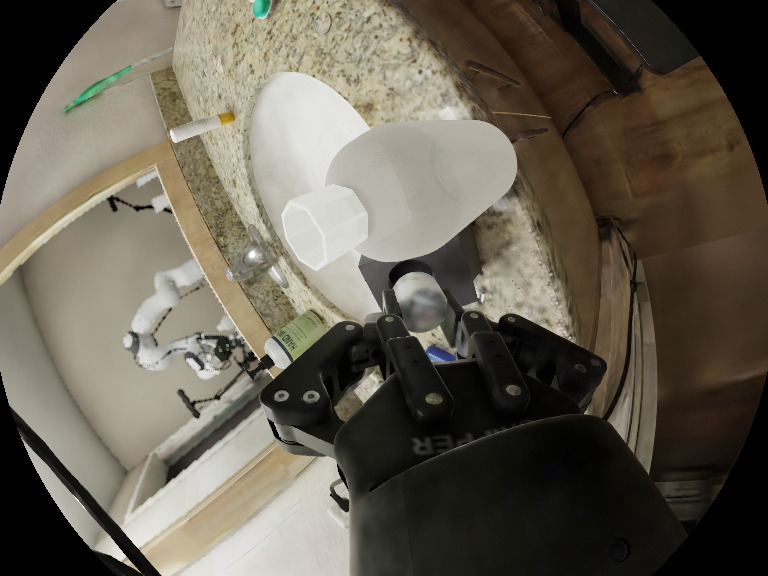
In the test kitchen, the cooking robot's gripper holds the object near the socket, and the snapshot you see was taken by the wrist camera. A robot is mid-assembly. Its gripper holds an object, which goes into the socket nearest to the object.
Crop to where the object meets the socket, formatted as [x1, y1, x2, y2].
[380, 240, 490, 350]
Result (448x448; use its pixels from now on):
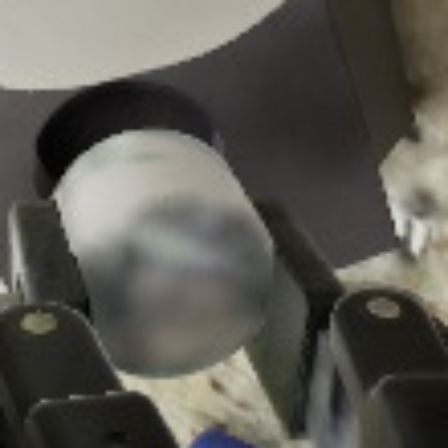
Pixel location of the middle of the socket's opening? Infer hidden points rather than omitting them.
(128, 167)
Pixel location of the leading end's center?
(145, 221)
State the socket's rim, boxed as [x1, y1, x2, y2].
[32, 79, 224, 248]
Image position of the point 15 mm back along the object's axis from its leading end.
(164, 268)
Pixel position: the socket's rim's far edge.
(138, 247)
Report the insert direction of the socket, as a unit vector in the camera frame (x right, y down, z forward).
[0.03, -0.51, 0.86]
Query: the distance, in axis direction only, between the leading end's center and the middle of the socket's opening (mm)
20.4
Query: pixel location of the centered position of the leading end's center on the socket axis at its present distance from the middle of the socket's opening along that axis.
(135, 231)
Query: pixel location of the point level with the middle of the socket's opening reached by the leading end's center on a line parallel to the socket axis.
(137, 157)
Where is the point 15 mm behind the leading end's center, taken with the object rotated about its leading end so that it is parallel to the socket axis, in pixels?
(152, 276)
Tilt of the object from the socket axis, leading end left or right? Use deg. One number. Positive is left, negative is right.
7.1
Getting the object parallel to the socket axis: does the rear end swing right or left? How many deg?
7.1 deg left
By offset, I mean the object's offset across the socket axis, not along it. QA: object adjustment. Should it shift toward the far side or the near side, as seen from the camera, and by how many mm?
Far side, 1.8 mm
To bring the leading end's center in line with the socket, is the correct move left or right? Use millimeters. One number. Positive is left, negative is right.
1.7
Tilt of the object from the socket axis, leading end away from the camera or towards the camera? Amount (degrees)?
4.2 deg away
